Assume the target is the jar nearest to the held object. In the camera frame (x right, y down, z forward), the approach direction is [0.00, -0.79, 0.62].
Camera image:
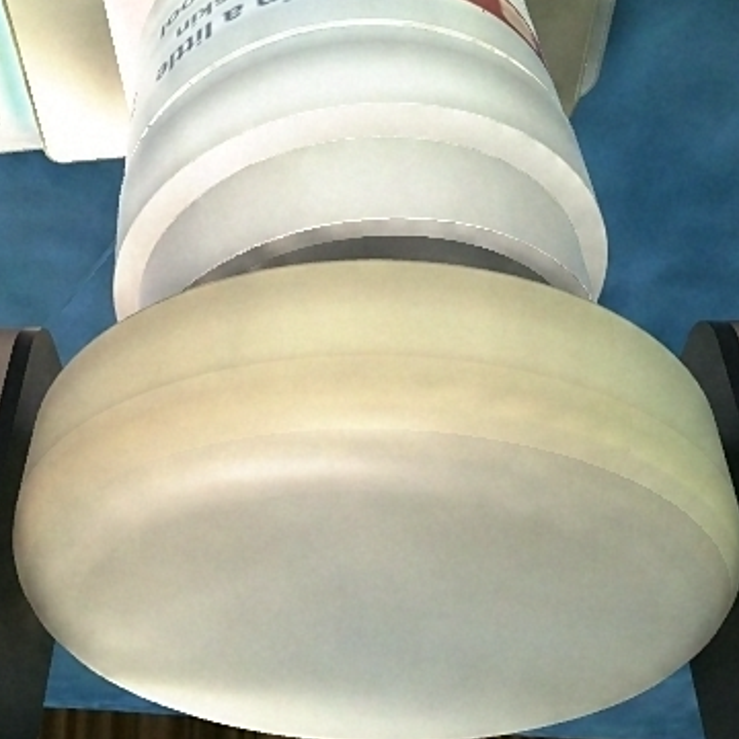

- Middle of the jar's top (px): (366, 387)
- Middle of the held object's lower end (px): (360, 482)
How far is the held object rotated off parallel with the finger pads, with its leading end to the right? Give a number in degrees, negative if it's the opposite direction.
0
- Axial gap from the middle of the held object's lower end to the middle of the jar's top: 14 mm
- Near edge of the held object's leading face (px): (332, 256)
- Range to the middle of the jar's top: 10.3 cm
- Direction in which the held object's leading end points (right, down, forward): [0.08, -0.80, 0.60]
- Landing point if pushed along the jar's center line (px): (347, 357)
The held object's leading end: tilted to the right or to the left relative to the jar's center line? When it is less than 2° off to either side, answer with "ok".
Right
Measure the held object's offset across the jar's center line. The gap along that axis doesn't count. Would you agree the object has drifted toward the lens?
Yes
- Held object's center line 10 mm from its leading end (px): (361, 591)
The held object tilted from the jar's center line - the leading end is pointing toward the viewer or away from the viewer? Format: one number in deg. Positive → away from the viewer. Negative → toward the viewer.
0
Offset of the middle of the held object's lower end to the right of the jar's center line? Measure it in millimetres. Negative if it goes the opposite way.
-1
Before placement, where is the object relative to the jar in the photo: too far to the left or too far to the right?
It's too far to the left.
